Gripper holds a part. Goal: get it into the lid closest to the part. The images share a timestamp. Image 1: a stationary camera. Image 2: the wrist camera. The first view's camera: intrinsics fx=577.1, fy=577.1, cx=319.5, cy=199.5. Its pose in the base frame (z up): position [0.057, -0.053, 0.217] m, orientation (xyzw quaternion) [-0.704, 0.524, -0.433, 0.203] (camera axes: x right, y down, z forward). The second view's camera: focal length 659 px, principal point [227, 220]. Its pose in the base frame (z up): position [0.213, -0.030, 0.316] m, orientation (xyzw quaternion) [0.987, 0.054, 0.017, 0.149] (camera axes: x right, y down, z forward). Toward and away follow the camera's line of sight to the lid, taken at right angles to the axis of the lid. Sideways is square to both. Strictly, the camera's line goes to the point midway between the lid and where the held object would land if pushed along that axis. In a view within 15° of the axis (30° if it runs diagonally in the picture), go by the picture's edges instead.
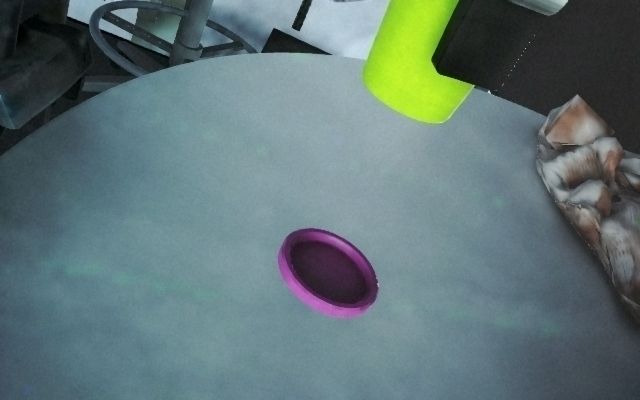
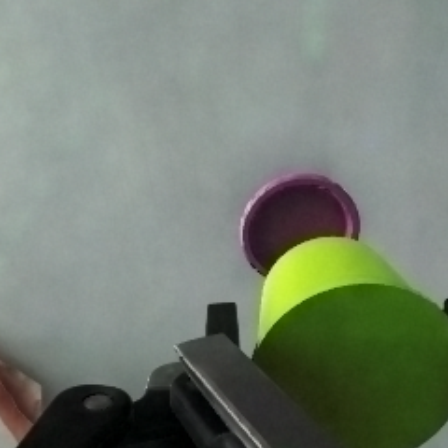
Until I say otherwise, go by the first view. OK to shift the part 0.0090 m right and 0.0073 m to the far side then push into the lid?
Yes. It's already straight, so go ahead.
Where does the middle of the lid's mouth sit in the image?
[331, 265]
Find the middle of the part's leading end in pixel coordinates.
[405, 95]
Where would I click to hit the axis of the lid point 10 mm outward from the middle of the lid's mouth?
[340, 250]
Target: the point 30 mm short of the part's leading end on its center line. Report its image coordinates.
[445, 18]
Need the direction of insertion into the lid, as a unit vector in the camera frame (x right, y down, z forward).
[-0.40, 0.74, 0.54]
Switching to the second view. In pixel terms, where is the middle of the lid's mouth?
[299, 231]
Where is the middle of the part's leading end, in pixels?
[327, 294]
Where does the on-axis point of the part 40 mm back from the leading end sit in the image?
[360, 362]
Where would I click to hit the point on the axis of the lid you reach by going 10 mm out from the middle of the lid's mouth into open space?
[302, 239]
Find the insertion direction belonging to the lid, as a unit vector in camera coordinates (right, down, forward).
[-0.02, -0.30, 0.95]
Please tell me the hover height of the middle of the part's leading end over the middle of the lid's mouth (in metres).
0.0905 m
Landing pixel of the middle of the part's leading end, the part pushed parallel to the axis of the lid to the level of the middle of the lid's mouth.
[292, 206]
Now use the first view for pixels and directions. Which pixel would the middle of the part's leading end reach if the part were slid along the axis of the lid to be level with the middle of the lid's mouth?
[309, 264]
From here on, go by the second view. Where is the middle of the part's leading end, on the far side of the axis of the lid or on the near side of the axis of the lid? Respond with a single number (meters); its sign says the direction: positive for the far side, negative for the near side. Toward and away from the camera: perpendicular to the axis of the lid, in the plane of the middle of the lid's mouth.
-0.0115
